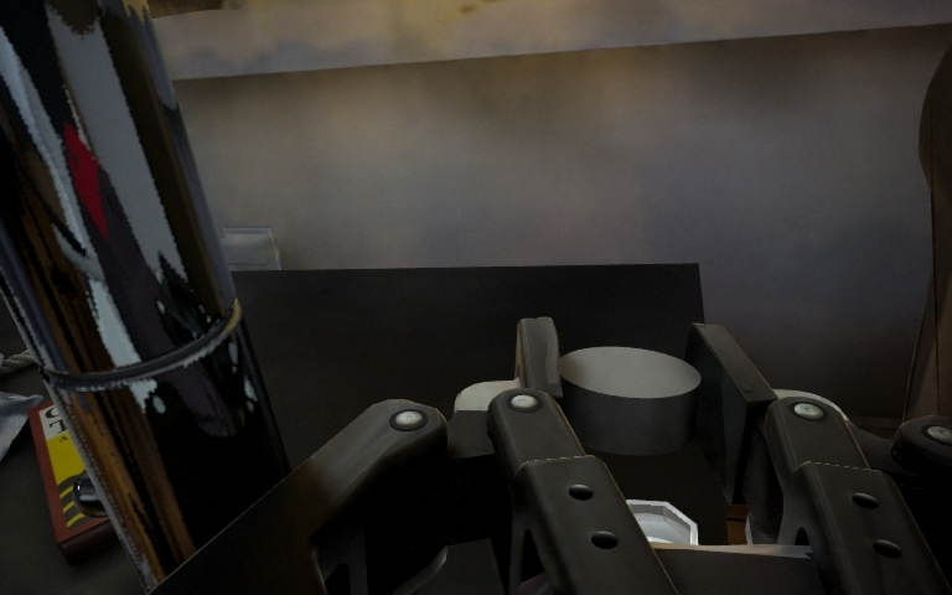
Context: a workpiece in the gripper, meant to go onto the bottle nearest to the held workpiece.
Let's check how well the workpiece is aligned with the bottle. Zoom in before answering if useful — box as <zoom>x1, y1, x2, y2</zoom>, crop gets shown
<zoom>490, 275, 810, 595</zoom>
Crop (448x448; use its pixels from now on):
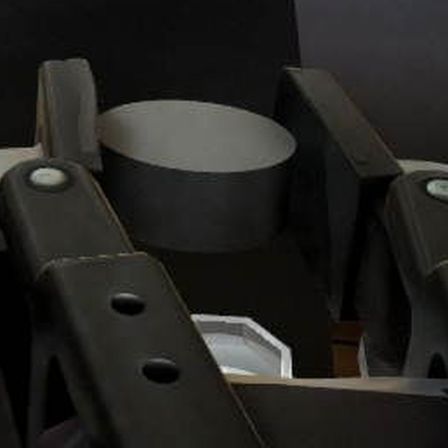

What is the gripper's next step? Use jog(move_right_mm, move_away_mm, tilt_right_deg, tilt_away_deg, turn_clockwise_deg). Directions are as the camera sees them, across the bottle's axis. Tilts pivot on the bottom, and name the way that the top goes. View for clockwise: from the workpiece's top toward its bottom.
jog(4.4, 0.2, -6, -15, 0)

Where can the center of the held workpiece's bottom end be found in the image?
[186, 207]

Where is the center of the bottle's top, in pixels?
[219, 365]

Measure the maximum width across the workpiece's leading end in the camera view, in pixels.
200

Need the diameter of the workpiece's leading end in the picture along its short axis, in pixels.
81

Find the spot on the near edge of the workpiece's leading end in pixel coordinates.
[189, 251]

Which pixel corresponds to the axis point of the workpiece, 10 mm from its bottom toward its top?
[191, 145]

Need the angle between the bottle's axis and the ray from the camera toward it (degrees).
43.0

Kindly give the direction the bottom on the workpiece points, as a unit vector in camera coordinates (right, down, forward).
[-0.02, 0.96, 0.27]

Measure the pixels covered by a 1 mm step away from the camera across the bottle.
4.6

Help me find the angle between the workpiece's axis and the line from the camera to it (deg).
65.8

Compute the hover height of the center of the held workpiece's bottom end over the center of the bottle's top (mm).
33.7

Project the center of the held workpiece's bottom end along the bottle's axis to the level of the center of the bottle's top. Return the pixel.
[192, 365]

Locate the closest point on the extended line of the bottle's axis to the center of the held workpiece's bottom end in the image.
[216, 206]
